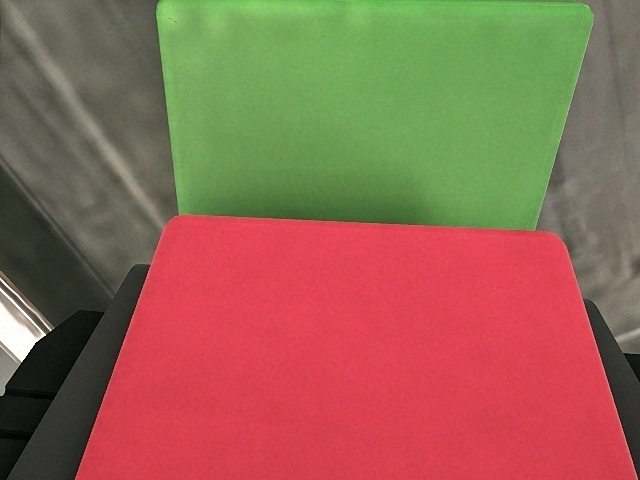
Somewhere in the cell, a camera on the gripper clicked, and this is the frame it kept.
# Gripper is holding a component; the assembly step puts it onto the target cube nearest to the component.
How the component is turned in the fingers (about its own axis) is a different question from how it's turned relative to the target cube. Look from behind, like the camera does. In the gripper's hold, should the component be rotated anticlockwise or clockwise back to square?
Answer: It should be rotated clockwise by 2 degrees.
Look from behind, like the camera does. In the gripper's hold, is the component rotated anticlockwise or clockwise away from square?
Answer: It's rotated anticlockwise by 2 degrees.
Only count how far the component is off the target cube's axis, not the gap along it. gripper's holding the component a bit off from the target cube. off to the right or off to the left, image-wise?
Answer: to the left
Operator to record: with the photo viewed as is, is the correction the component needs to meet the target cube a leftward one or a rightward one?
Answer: Rightward
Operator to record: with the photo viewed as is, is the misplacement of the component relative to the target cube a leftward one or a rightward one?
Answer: Leftward
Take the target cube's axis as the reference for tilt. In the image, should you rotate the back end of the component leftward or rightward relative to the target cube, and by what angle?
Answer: Rightward, 13°
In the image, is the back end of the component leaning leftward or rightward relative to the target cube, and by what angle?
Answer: Leftward, 13°
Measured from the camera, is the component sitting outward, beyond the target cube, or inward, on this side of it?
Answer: Outward
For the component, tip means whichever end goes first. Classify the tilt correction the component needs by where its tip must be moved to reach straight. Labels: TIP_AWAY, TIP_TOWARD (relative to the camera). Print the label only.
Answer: TIP_AWAY
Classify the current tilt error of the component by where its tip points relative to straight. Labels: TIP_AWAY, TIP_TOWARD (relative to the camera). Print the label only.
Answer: TIP_TOWARD
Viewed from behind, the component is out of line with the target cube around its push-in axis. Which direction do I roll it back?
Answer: Clockwise
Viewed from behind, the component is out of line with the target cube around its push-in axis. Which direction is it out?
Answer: Counterclockwise
